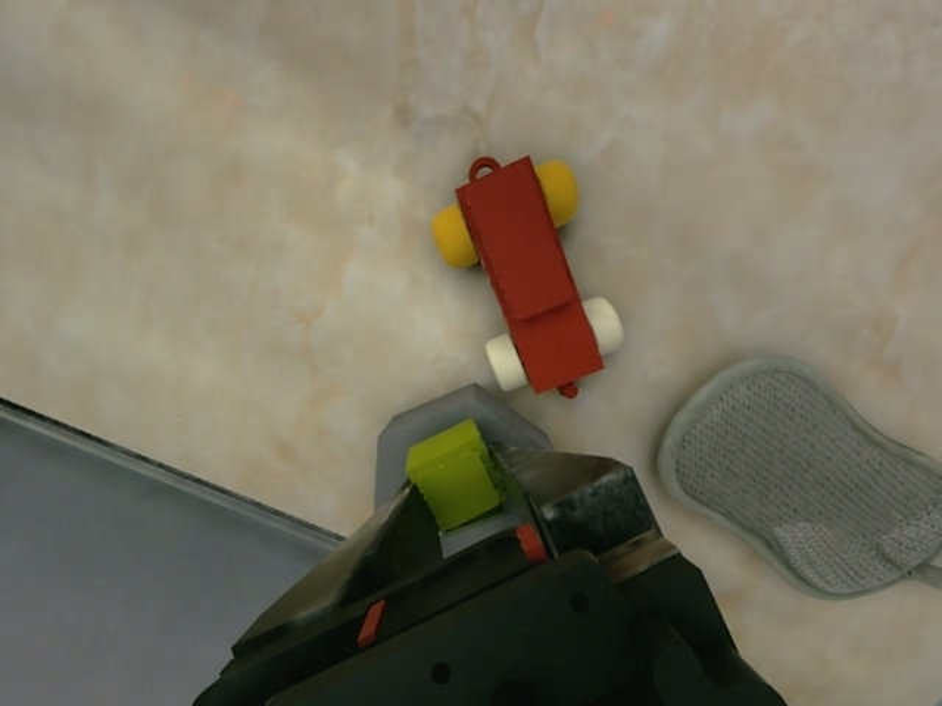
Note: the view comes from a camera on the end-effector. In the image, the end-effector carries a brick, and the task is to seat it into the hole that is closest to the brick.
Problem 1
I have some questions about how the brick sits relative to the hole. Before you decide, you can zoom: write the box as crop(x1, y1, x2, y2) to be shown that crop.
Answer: crop(330, 330, 600, 600)
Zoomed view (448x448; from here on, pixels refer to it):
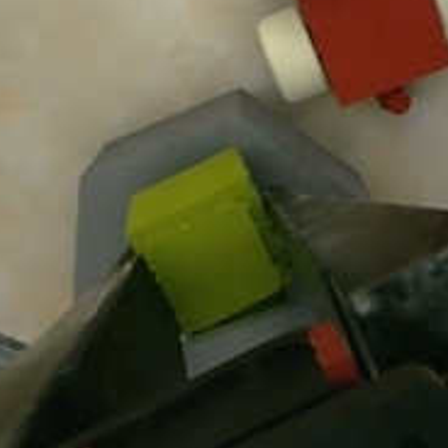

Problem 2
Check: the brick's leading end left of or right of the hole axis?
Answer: Left

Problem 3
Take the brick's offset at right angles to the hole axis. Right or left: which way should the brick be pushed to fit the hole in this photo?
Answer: It should be pushed to the right.

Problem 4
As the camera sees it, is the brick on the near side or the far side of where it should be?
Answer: the near side

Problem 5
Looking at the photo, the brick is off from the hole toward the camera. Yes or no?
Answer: Yes

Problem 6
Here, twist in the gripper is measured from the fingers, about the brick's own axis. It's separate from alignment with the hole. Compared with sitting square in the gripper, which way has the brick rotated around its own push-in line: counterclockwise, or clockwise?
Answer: It has rotated counterclockwise, by 2 degrees.

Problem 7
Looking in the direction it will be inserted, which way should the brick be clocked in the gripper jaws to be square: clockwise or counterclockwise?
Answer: Clockwise

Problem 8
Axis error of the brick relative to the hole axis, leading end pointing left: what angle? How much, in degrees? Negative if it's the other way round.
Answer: +9

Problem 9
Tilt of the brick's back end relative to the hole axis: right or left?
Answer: Right

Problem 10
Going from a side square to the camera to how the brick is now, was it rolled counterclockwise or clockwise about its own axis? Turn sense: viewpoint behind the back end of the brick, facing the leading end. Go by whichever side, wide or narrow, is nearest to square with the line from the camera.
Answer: Counterclockwise
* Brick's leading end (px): (207, 217)
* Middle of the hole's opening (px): (219, 275)
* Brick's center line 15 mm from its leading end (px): (211, 248)
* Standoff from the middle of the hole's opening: 6 mm
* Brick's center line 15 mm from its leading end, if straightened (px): (201, 249)
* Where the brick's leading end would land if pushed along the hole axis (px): (209, 207)
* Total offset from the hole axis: 22 mm
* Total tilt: 10 deg
